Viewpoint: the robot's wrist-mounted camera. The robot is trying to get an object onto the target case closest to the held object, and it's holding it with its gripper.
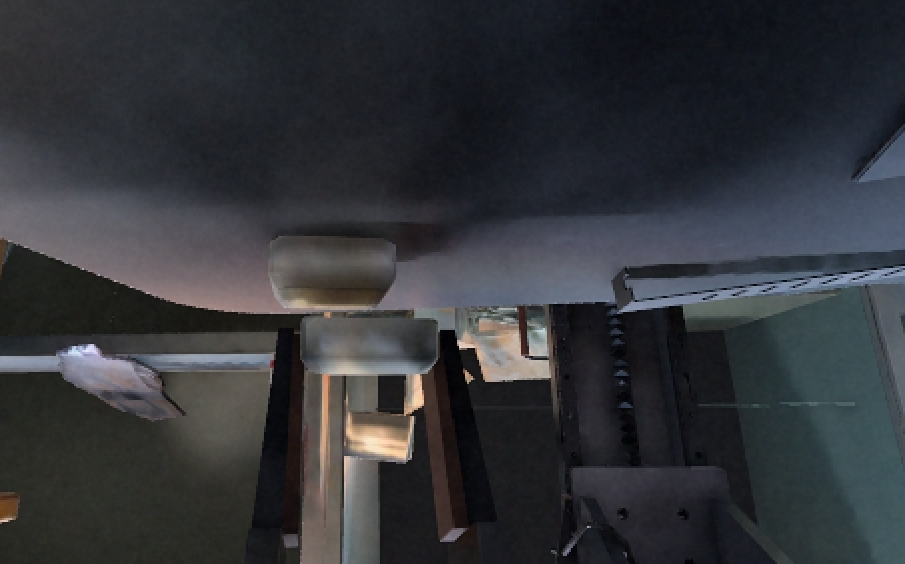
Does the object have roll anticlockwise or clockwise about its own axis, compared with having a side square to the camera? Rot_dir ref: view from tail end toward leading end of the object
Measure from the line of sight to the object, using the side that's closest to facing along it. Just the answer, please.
clockwise
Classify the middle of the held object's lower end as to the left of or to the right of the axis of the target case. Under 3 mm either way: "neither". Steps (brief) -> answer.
Leading end at (366, 318), target case at (331, 300)
Gap along the axis ≈ 6.8 mm
Pushed straight on, it lands at (366, 293)
Its miss has a component of 35.4 px to the right
Scale that way ≈ 3.63 px/mm
Offset = 35.4 / 3.63 = 9.8 mm
=> right
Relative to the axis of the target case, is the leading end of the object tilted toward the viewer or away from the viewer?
toward
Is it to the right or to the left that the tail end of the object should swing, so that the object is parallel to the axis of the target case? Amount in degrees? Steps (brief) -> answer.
Leading end at (366, 318)
10 mm back along its center line: (366, 356)
If it were straight, that would be at (366, 356)
The difference has a component of 0.5 px to the left
At about 3.81 px/mm, that's 0.5 / 3.81 = 0.1 mm
Its tail end leans asin(0.1 / 10) = 1° that way, so its leading end points to the right
=> right, 1 degree
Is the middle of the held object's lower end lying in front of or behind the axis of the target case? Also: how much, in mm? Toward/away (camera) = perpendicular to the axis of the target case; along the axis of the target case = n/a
Hard to tell from this view: probably between 15.0 mm in front and 3.0 mm in front. I'd look again from closer, or from another side.
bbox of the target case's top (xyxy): [274, 286, 391, 311]
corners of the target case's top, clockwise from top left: (274, 286), (391, 289), (376, 311), (280, 309)
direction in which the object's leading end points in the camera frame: [0.01, -1.00, 0.09]
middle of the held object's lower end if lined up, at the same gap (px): (330, 324)
